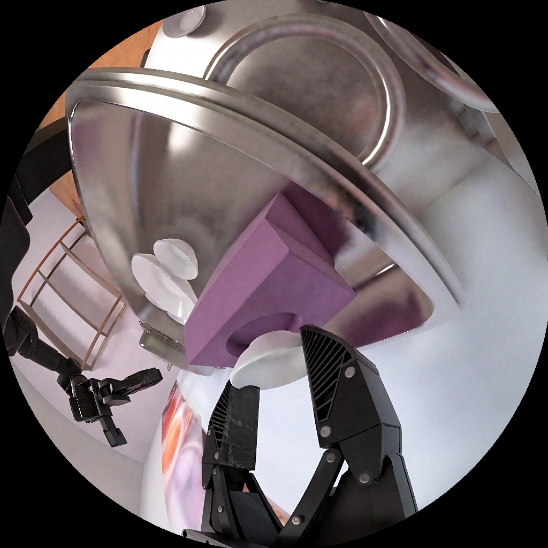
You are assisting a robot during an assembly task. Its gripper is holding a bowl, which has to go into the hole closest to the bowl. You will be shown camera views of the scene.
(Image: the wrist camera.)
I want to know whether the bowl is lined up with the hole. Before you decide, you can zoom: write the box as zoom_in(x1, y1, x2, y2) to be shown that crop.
zoom_in(180, 270, 340, 430)
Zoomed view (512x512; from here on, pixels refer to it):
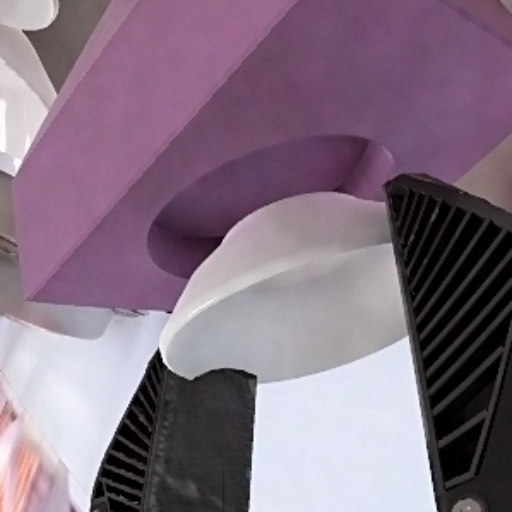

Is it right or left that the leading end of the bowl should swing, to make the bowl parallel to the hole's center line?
left

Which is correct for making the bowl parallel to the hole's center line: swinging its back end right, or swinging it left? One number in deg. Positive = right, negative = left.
4

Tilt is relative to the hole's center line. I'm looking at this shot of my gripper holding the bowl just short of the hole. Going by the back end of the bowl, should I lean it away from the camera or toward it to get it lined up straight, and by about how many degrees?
Away from the camera, 4°

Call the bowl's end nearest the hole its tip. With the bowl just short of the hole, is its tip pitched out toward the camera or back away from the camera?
Back away from the camera

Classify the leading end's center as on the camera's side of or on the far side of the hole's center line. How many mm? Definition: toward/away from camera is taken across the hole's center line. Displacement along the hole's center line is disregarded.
camera's side, 1 mm
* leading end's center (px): [295, 236]
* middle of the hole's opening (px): [275, 218]
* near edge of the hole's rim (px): [247, 153]
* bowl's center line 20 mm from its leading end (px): [321, 311]
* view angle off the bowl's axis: 62 deg
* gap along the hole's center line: 7 mm
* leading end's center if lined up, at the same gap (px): [285, 241]
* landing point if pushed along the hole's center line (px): [285, 213]
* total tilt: 5 deg
